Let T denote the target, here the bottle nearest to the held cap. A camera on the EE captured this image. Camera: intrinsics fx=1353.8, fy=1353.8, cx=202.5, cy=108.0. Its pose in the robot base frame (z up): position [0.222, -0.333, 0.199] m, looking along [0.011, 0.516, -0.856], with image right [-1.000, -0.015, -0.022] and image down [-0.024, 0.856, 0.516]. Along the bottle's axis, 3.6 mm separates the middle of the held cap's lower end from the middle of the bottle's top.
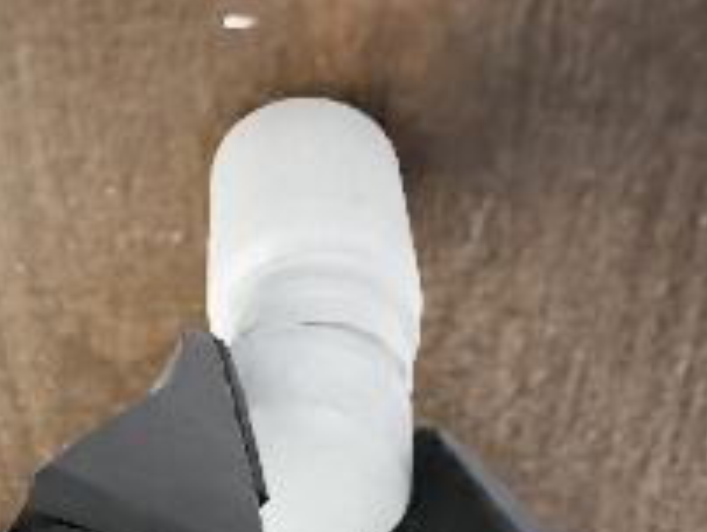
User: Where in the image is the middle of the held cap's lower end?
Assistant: (303, 405)
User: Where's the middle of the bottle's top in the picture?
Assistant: (320, 389)
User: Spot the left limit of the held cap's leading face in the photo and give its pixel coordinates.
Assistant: (198, 404)
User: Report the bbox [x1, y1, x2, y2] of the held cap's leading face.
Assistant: [198, 323, 411, 482]
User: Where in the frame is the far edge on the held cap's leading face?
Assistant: (309, 482)
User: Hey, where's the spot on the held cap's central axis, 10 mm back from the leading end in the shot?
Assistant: (299, 458)
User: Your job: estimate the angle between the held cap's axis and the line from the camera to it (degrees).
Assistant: 44
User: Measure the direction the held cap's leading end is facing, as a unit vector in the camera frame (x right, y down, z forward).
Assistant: [0.12, -0.52, 0.85]
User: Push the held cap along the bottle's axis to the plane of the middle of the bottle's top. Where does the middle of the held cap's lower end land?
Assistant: (302, 387)
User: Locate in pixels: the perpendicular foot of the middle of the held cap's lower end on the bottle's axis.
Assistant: (322, 407)
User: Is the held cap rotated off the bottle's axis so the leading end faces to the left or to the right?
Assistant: right
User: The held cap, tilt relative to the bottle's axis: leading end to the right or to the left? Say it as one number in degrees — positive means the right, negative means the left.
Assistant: 5
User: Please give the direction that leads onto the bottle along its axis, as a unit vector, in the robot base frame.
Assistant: [0.00, 0.00, -1.00]
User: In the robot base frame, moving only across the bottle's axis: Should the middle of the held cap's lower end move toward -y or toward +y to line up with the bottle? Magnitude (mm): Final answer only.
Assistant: 0.2 mm +y
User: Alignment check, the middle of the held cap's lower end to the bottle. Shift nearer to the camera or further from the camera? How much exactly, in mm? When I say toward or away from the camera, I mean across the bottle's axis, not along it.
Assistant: 0.5 mm further
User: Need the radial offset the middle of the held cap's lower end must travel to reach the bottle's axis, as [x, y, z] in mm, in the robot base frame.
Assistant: [-2.6, 0.2, 0.0]
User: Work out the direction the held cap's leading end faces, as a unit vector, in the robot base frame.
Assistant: [-0.10, -0.01, -1.00]
